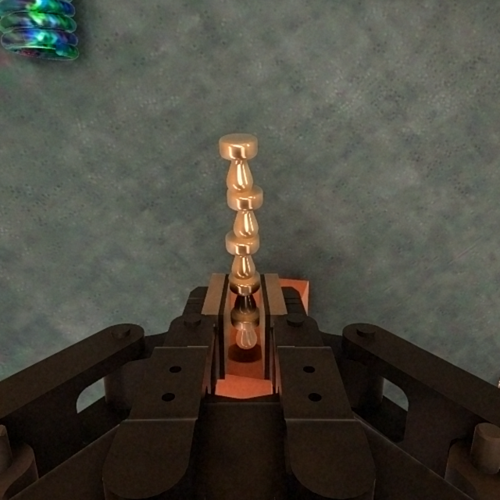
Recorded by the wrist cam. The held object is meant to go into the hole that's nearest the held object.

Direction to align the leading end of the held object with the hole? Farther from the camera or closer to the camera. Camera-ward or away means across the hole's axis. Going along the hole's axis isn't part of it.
Farther
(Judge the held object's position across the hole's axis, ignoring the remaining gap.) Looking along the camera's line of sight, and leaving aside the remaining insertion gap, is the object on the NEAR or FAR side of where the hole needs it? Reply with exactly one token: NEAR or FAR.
NEAR
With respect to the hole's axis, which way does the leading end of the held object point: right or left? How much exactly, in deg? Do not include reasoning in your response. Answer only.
1° right
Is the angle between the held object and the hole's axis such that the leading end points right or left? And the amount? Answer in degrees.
1° right
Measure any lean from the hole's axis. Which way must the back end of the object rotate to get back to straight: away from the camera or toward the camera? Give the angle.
Away from the camera, 14°
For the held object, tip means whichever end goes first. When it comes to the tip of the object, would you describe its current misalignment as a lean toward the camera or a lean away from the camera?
Away
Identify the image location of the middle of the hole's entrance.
(245, 352)
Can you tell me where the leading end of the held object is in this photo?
(246, 343)
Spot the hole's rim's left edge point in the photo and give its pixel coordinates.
(226, 352)
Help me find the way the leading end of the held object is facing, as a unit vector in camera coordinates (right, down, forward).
[0.02, 0.85, 0.52]
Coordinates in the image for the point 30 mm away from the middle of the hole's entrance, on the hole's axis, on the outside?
(245, 283)
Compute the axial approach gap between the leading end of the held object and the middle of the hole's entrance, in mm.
5.9
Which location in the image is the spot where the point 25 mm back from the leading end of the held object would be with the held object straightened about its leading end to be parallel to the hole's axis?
(246, 285)
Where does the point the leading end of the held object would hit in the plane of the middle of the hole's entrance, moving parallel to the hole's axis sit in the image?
(246, 356)
